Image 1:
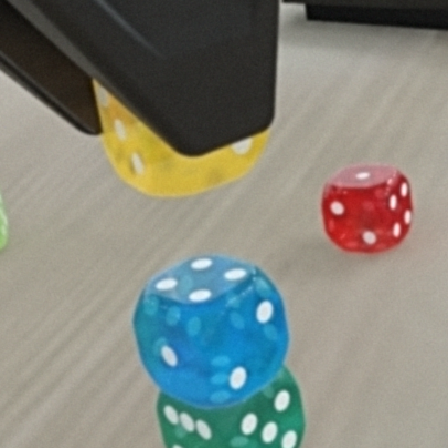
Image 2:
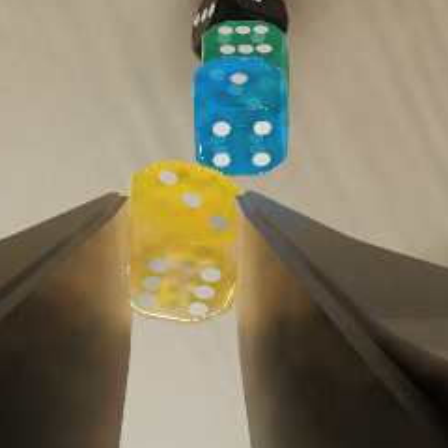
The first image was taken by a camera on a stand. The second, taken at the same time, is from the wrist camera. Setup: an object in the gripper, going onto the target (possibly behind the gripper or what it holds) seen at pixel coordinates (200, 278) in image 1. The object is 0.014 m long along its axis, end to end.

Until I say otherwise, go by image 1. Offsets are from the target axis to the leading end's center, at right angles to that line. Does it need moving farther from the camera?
Yes.
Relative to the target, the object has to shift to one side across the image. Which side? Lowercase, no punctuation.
left
